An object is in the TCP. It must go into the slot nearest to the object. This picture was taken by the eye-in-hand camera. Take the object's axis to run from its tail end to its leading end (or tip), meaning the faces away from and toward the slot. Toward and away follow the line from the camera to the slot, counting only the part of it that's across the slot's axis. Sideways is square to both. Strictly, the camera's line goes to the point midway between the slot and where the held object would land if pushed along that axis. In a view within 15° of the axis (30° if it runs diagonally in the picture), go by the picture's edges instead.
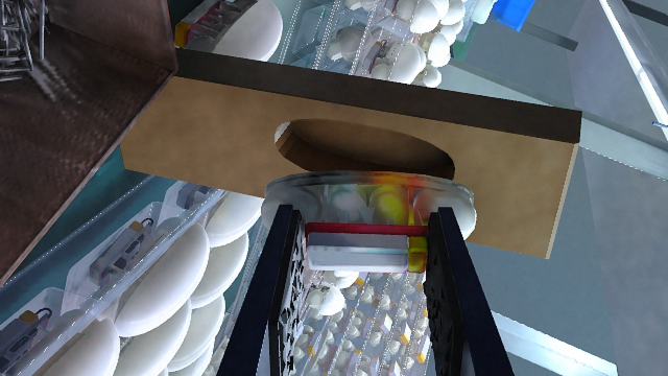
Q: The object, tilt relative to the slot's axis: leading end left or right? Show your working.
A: Leading end at [368, 197]
20 mm back along its center line: [366, 252]
If it were straight, that would be at [346, 241]
The difference has a component of 22.7 px right
At about 3.79 px/mm, that's 22.7 / 3.79 = 6.0 mm
Its tail end leans asin(6.0 / 20) = 17° that way, so its leading end points left
So: left

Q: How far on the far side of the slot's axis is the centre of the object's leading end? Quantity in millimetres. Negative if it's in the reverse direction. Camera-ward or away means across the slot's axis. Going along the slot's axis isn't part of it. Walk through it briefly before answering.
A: Leading end at [368, 197], slot at [361, 155]
Gap along the axis ≈ 31.2 mm
Pushed straight in, it lands at [395, 141]
Its miss has a component of 28.4 px closer to the camera
Scale that way ≈ 2.49 px/mm
Offset = 28.4 / 2.49 = 11.4 mm
So: -11.4

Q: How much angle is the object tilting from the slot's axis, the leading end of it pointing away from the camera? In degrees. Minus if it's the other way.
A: -4

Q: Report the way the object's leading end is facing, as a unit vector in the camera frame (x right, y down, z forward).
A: [0.06, -0.72, 0.69]

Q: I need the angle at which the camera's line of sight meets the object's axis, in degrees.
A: 47°
